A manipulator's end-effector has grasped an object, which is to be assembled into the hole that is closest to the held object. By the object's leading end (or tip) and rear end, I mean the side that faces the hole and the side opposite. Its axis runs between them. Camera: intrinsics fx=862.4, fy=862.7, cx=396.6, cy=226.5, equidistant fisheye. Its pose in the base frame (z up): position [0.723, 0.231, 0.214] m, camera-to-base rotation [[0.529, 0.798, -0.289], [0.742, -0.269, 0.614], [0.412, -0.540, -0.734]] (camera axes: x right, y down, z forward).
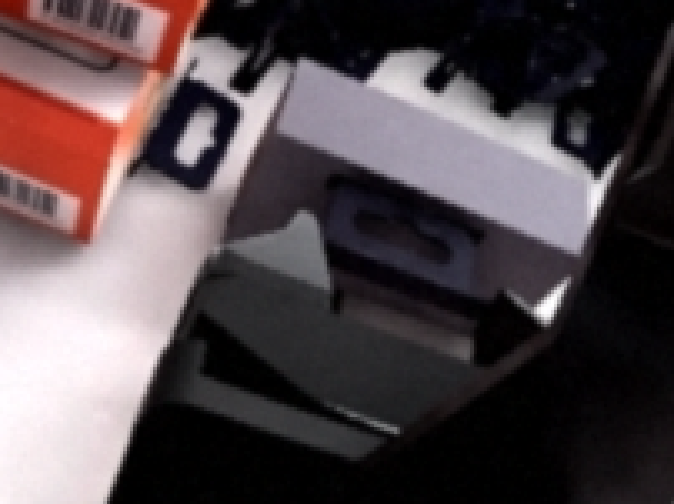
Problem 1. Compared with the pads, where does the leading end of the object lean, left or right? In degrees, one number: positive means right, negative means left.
0

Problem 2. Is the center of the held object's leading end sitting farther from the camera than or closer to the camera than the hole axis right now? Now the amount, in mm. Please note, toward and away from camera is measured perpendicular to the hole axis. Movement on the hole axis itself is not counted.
closer, 2.3 mm

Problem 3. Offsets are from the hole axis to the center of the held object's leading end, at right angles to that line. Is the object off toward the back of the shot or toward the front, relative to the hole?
Toward the front

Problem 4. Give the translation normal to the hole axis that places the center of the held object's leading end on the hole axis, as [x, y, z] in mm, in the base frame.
[0.5, 0.5, -2.2]

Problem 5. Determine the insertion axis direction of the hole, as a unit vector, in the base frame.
[-0.72, 0.69, 0.00]

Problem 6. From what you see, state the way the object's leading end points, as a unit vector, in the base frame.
[-0.72, 0.70, -0.01]

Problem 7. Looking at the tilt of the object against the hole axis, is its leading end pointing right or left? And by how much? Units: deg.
0°
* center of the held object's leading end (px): [406, 207]
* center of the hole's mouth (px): [406, 210]
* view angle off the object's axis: 49°
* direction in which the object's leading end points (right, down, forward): [0.13, -0.75, 0.64]
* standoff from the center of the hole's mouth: 1.0 mm
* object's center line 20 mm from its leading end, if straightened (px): [397, 266]
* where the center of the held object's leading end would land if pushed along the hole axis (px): [407, 205]
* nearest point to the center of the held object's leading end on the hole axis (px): [406, 213]
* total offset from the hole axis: 2.3 mm
